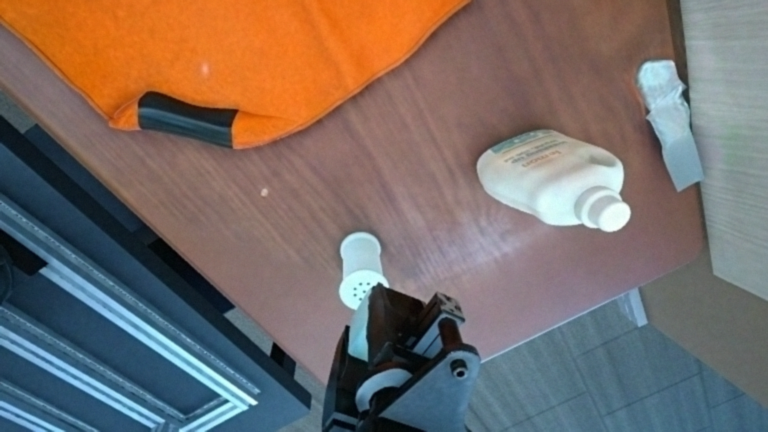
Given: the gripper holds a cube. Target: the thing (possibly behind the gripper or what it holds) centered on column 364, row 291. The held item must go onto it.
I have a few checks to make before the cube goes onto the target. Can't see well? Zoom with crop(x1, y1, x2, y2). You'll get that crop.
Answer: crop(330, 220, 460, 350)
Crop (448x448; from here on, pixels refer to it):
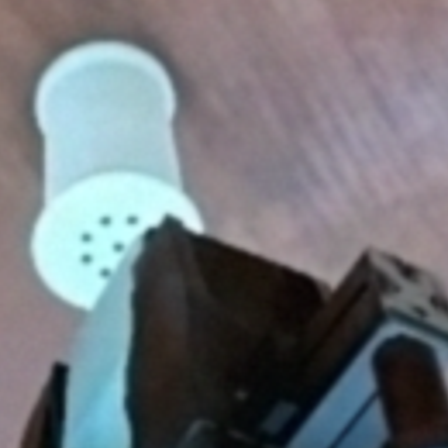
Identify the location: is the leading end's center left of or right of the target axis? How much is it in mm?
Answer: 7.8 mm right
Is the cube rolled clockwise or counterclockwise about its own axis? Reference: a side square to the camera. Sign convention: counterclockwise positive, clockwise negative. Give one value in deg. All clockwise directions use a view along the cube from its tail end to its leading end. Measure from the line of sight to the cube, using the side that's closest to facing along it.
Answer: -28
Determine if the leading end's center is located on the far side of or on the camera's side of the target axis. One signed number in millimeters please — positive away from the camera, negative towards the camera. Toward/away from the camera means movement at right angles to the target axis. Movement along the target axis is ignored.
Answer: -5.6
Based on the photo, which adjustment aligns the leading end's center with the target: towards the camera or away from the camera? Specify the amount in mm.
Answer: 5.6 mm away
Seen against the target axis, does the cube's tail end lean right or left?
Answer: Left
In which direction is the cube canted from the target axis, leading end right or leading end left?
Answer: Right
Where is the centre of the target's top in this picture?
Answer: [118, 247]
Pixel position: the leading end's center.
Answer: [176, 313]
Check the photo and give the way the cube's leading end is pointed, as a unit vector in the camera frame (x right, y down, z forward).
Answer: [-0.03, -0.43, 0.90]
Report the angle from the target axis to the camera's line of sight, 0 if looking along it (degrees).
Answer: 38
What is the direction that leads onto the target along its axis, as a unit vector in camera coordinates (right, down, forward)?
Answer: [-0.11, -0.43, 0.90]
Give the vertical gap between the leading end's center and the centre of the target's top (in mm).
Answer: 24.9
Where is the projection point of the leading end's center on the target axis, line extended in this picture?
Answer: [128, 348]
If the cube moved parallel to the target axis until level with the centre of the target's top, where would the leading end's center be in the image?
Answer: [161, 214]
